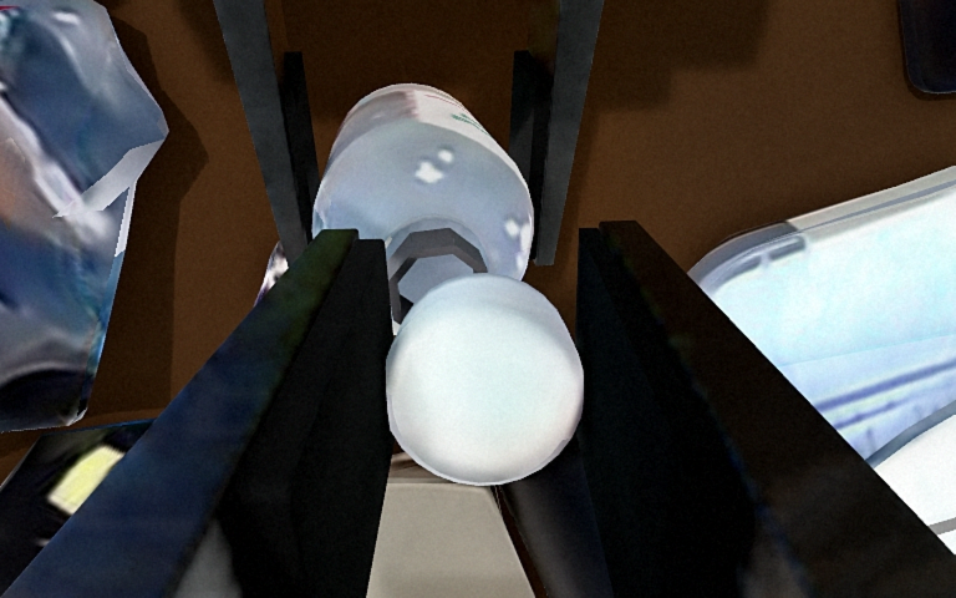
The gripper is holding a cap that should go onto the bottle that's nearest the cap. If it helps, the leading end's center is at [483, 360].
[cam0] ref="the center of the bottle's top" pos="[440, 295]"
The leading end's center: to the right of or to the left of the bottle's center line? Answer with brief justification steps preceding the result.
Leading end at [483, 360], bottle at [440, 295]
Gap along the axis ≈ 26.5 mm
Pushed straight on, it lands at [457, 279]
Its miss has a component of 21.2 px to the right
Scale that way ≈ 6.26 px/mm
Offset = 21.2 / 6.26 = 3.4 mm
So: Right
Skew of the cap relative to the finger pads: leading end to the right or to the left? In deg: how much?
0°
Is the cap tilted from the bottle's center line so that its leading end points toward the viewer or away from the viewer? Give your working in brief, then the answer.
Leading end at [483, 360]
10 mm back along its center line: [482, 389]
If it were straight, that would be at [496, 404]
The difference has a component of 16.7 px toward the viewer
At about 7.73 px/mm, that's 16.7 / 7.73 = 2.2 mm
Its rear end leans asin(2.2 / 10) = 13° that way, so its leading end points away from the viewer
So: Away
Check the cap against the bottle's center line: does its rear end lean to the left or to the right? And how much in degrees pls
Left, 6°
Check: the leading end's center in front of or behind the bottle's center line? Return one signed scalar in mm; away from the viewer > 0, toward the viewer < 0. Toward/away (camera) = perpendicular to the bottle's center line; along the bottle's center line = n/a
-1.9
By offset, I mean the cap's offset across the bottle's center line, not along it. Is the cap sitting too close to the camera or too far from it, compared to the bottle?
Too close
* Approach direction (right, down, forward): [-0.14, -0.40, 0.90]
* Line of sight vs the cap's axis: 18°
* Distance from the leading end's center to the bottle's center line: 3.9 mm
